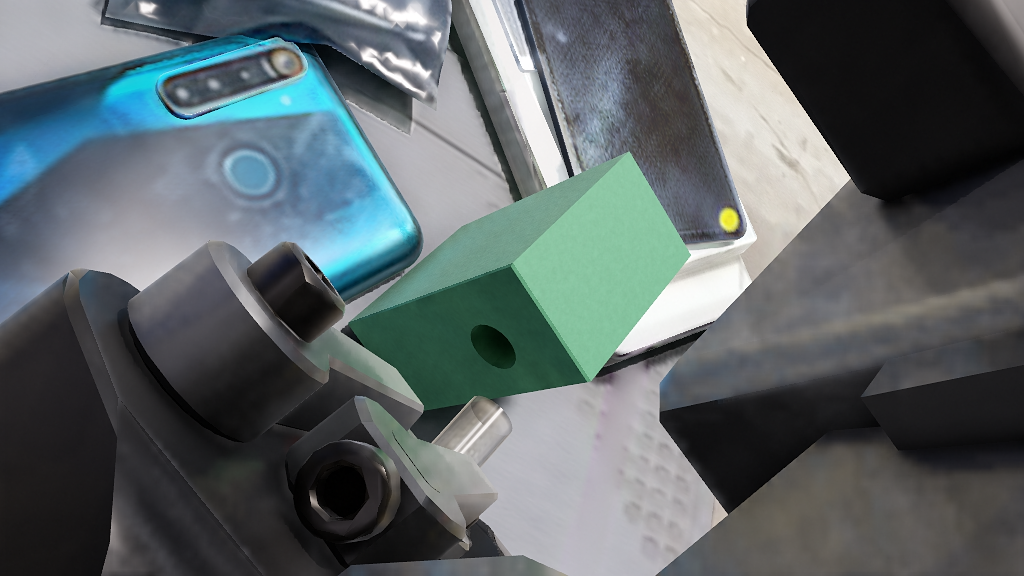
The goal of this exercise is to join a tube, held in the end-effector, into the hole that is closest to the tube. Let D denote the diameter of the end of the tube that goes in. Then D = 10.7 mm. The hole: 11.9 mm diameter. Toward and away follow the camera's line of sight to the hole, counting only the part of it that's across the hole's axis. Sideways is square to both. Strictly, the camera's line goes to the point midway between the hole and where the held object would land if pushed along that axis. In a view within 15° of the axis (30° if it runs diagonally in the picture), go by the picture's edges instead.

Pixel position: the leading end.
(491, 415)
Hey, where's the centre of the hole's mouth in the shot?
(492, 347)
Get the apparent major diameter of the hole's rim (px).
55
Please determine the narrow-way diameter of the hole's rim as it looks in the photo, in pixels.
31
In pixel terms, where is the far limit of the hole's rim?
(482, 358)
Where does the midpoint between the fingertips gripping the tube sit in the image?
(418, 488)
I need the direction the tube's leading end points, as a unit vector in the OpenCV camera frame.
[0.58, -0.57, 0.58]
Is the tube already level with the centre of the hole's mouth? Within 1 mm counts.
No
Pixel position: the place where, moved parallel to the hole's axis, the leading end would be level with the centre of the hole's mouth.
(526, 376)
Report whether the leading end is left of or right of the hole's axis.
Right
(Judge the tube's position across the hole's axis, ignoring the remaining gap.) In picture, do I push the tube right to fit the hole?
No
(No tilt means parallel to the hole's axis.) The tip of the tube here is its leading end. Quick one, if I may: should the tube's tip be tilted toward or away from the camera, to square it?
Away
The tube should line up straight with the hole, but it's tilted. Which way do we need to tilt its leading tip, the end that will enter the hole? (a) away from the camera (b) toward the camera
a
